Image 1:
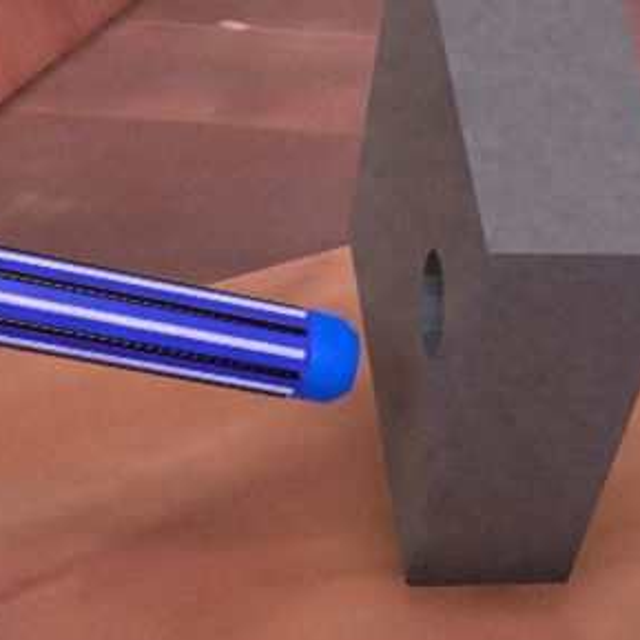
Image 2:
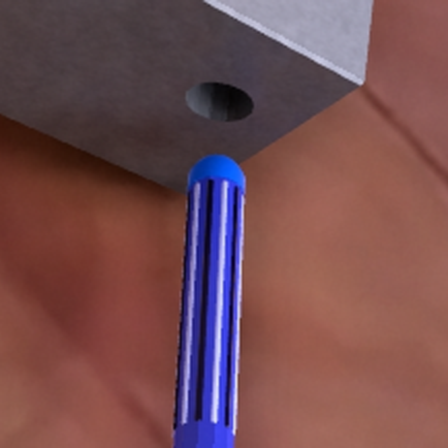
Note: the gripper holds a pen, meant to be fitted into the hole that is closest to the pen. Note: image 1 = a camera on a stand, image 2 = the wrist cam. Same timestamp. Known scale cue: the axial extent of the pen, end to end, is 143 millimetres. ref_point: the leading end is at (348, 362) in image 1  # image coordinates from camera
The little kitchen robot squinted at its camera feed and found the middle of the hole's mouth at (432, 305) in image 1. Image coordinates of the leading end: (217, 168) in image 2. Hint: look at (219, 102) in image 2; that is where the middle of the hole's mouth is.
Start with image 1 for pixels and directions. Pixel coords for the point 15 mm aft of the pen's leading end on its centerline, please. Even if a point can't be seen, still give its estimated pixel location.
(158, 326)

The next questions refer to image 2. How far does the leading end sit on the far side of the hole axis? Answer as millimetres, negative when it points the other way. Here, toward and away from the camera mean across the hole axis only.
4

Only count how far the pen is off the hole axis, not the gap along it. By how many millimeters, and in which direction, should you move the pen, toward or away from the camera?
4 mm toward the camera

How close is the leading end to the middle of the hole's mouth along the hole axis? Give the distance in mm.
6 mm

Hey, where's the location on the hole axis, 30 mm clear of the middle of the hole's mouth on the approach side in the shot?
(186, 336)

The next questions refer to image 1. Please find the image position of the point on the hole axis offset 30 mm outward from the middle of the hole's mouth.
(33, 304)

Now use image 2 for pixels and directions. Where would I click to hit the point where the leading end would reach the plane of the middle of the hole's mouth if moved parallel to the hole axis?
(223, 122)

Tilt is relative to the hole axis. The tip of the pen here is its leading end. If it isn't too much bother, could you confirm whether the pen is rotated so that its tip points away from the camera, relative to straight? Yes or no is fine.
Yes

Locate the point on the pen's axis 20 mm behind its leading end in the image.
(210, 305)

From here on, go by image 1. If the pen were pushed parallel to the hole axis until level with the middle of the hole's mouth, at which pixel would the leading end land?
(430, 362)

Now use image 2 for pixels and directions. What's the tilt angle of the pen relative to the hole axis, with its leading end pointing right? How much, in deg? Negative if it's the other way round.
-4

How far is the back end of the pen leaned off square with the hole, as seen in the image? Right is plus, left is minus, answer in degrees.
4°

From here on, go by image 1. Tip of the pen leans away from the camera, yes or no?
Yes

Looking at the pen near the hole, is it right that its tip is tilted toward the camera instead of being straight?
No
